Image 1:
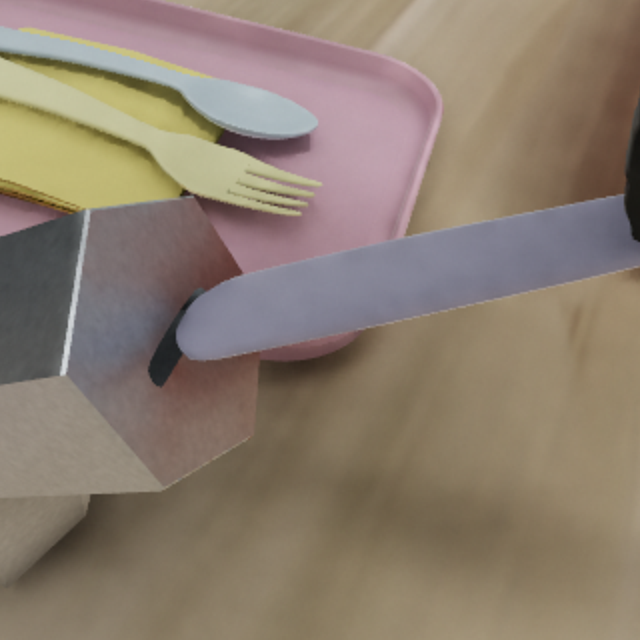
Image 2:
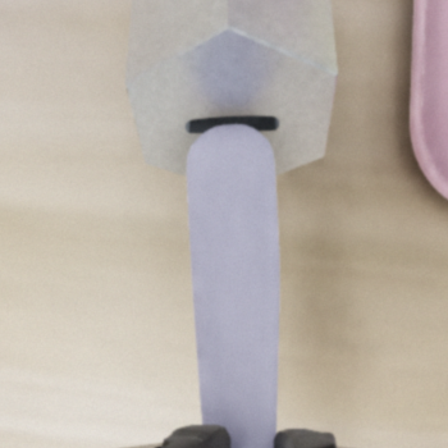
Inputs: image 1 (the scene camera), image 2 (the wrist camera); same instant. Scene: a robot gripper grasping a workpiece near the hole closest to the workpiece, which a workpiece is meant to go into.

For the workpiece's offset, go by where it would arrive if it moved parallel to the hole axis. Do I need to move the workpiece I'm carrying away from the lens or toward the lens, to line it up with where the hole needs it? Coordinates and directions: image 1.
I need to move it away from the lens.

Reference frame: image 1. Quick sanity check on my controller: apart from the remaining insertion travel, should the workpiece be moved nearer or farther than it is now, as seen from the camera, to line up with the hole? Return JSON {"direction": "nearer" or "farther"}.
{"direction": "farther"}

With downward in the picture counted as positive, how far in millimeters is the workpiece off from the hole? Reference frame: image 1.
-2.0 mm

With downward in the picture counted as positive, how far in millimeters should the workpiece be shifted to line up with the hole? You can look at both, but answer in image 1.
+2.0 mm

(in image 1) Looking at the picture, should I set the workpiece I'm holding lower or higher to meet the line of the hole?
lower
